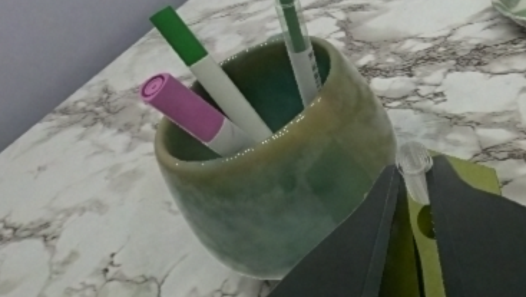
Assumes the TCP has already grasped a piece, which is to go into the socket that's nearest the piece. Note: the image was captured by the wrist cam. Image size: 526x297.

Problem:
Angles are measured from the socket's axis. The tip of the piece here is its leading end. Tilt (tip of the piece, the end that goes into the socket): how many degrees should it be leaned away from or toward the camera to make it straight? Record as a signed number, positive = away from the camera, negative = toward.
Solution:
-13.4°
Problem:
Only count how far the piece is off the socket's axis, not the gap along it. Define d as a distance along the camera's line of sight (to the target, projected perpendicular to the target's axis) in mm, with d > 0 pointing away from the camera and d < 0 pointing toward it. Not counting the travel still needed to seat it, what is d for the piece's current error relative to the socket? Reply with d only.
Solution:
1.7
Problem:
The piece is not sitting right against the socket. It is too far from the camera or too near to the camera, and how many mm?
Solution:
Too far from the camera, by 1.7 mm.
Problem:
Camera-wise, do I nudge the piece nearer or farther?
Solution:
nearer
